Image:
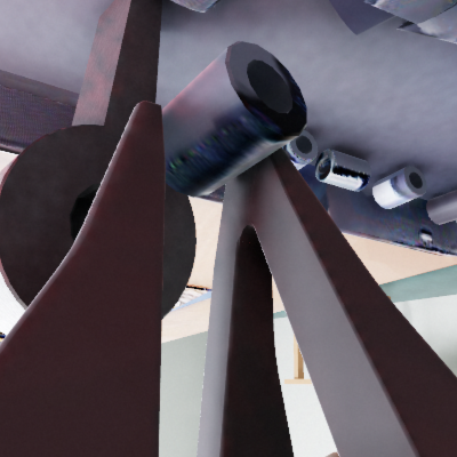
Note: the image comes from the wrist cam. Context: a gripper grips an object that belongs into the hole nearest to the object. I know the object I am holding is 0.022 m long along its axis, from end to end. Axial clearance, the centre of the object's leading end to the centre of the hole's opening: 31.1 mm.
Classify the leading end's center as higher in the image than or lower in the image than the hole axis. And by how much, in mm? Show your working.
Leading end at (182, 155), hole at (112, 225)
Gap along the axis ≈ 31.1 mm
Pushed straight in, it lands at (97, 201)
Its miss has a component of 27.7 px up in the image
Scale that way ≈ 4.55 px/mm
Offset = 27.7 / 4.55 = 6.1 mm
=> 6.1 mm higher
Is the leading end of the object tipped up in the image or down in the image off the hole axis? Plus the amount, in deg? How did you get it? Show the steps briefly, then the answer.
Leading end at (182, 155)
20 mm back along its center line: (260, 91)
If it were straight, that would be at (266, 110)
The difference has a component of 19.4 px up in the image
At about 6.94 px/mm, that's 19.4 / 6.94 = 2.8 mm
Its back end leans asin(2.8 / 20) = 8° that way, so its leading end points down in the image
=> 8° down
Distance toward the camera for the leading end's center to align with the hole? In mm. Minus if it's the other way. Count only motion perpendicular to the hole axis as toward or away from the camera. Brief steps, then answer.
Leading end at (182, 155), hole at (112, 225)
Gap along the axis ≈ 31.1 mm
Pushed straight in, it lands at (97, 201)
Its miss has a component of 2.2 px toward the camera
Scale that way ≈ 4.1 px/mm
Offset = 2.2 / 4.1 = 0.5 mm
=> -0.5
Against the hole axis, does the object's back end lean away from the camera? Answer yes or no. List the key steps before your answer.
If it were straight, the object would be seen about 43° from end-on
It's seen about 47° from end-on
Its back end leans 47 - 43 = 4° away from the camera, so its leading end points toward the camera
=> yes
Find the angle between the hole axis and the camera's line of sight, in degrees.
31
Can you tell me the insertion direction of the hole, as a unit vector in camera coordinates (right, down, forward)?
[-0.68, 0.32, 0.66]
